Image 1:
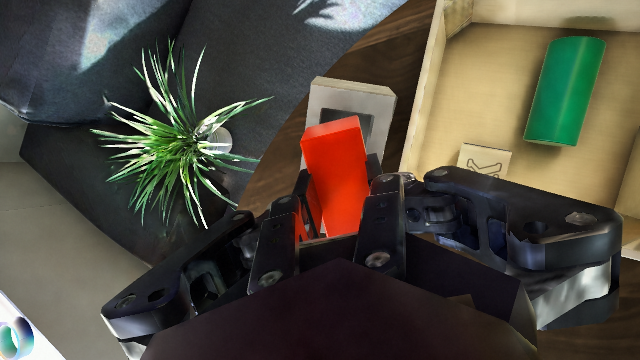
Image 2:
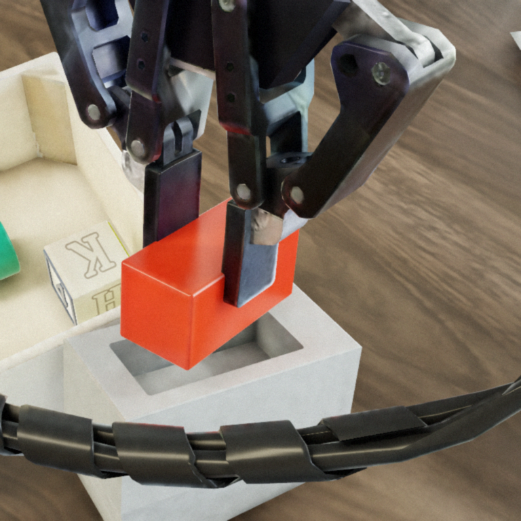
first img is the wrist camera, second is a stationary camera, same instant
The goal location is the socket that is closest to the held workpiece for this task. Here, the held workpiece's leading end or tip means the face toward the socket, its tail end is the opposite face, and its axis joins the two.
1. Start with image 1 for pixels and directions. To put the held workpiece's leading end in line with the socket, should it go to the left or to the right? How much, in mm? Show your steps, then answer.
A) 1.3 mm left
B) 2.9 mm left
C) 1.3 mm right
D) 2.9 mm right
Leading end at [344, 171], socket at [339, 162]
Gap along the axis ≈ 10.8 mm
Pushed straight in, it lands at [344, 165]
Its miss has a component of 4.9 px to the right
Scale that way ≈ 1.68 px/mm
Offset = 4.9 / 1.68 = 2.9 mm
Final answer: B
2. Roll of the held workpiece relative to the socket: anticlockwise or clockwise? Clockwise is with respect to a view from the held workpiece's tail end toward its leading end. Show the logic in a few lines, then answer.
Across its leading end, its midline runs from [319, 176] to [369, 166]
Matched to the socket, that would run from [318, 167] to [369, 175]
So it's rolled about 23° anticlockwise
Final answer: Anticlockwise
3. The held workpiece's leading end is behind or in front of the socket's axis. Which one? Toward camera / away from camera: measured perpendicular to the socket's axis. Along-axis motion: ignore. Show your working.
Image 1: leading end at [344, 171], socket at [339, 162]
Image 2: leading end at [209, 314], socket at [207, 346]
Let g be the gap along the axis, d the offset away from image 1's camera, and s the offset to the right in image 1
s ≈ 3.0 mm
In image 1 it looks 5.2 mm out along the axis: 0.32 g + 0.95 d - 0.02 s = 5.2
In image 2 it looks 10.7 mm out along the axis: 0.8 g + 0.38 d + 0.47 s = 10.7
Solving: g = 10.7 mm, d = 1.9 mm
Final answer: Behind
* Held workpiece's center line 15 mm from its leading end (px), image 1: [343, 181]
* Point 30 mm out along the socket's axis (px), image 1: [338, 180]
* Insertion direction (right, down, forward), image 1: [0.07, -0.37, 0.93]
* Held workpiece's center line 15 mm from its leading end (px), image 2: [212, 278]
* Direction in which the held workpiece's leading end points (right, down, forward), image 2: [-0.09, 0.84, 0.54]
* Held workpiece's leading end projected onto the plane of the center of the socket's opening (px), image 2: [207, 340]
